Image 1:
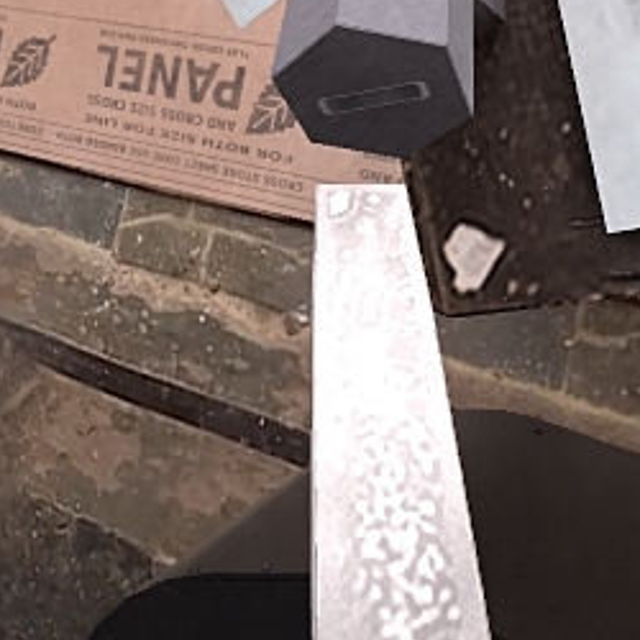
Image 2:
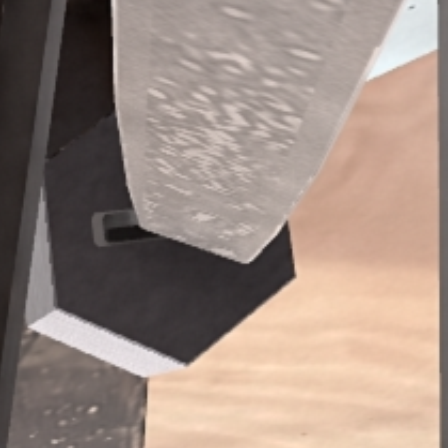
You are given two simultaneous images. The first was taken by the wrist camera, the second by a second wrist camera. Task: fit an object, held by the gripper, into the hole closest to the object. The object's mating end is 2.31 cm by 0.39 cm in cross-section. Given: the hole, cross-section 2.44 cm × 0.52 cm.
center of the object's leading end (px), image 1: (360, 187)
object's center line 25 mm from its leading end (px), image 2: (202, 207)
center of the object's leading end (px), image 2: (196, 237)
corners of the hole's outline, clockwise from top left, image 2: (101, 214), (232, 198), (236, 227), (105, 243)
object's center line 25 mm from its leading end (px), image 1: (370, 294)
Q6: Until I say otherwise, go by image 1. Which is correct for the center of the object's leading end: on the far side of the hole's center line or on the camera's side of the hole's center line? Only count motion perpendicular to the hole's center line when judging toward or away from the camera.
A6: camera's side
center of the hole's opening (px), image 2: (169, 221)
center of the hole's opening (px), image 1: (373, 98)
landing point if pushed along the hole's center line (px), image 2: (163, 256)
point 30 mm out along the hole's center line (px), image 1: (362, 198)
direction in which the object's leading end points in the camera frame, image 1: [-0.10, -0.79, 0.61]
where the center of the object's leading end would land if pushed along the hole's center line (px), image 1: (372, 80)
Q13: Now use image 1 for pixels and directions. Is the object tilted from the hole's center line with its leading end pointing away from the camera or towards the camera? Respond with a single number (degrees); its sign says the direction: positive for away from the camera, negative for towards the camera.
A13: -1
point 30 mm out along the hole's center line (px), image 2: (201, 199)
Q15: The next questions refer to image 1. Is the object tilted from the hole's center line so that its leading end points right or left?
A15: left
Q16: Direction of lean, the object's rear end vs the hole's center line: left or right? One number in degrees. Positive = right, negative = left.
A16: 10
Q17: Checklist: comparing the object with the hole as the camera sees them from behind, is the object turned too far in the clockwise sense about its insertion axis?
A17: Yes
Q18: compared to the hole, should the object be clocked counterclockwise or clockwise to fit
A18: counterclockwise
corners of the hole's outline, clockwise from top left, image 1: (323, 99), (417, 83), (423, 97), (331, 113)
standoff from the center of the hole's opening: 31.8 mm
